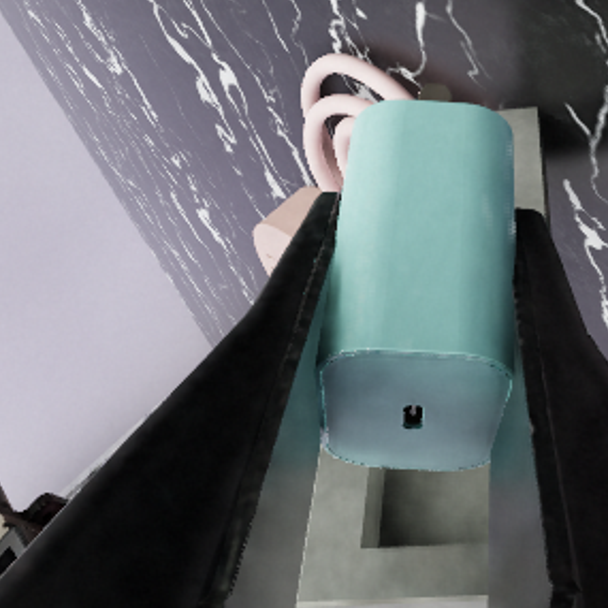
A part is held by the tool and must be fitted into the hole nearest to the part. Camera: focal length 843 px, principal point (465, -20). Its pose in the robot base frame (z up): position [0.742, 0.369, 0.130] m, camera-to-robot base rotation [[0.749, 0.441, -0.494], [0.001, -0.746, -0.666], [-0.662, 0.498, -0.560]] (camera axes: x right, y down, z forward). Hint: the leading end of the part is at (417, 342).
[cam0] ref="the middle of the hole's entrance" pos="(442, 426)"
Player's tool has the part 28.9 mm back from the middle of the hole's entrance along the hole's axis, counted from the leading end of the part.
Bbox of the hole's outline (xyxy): [360, 325, 516, 548]
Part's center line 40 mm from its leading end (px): (427, 219)
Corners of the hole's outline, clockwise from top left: (383, 334), (510, 325), (516, 542), (360, 548)
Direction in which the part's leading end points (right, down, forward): [-0.08, 0.74, 0.67]
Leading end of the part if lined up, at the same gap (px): (417, 342)
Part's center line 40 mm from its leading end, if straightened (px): (371, 191)
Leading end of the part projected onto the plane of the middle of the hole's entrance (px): (442, 426)

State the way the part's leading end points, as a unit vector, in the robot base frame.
[-0.06, -1.00, 0.04]

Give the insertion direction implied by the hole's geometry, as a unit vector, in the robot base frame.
[0.19, -0.98, 0.00]

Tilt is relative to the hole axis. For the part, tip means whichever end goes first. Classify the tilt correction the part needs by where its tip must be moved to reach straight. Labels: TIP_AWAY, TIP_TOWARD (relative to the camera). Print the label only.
TIP_TOWARD

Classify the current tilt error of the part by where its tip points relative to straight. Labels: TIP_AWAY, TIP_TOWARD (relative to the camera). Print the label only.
TIP_AWAY

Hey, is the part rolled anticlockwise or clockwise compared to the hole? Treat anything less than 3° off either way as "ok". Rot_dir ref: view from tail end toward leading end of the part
ok
